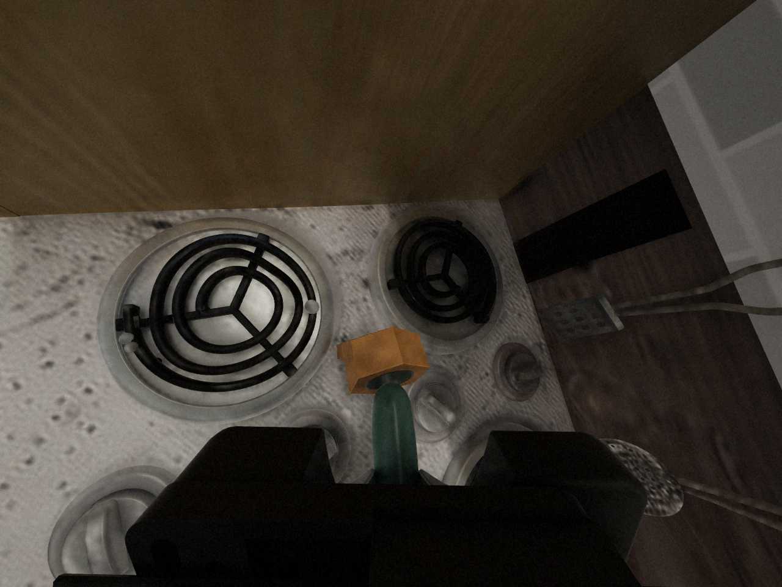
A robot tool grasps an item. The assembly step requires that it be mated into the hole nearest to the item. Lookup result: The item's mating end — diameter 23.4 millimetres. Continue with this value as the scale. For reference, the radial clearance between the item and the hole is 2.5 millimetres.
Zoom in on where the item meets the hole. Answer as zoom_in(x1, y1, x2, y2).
zoom_in(330, 360, 500, 530)
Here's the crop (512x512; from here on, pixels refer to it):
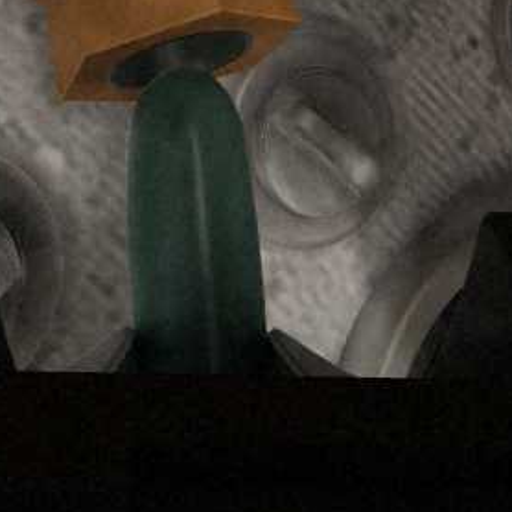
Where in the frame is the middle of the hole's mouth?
(180, 61)
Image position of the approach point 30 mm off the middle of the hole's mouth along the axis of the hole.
(221, 225)
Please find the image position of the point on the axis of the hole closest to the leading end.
(181, 66)
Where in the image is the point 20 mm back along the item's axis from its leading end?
(189, 176)
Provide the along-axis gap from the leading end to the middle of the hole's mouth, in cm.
0.09
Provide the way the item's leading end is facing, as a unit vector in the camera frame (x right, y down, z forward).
[-0.08, -0.88, 0.46]
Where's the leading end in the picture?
(180, 66)
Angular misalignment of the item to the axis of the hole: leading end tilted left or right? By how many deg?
10 degrees right
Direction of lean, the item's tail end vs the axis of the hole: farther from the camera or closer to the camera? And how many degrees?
6 degrees farther
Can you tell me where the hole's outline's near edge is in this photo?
(174, 40)
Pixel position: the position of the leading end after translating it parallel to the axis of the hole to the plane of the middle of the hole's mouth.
(179, 62)
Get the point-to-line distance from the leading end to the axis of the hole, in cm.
0.02
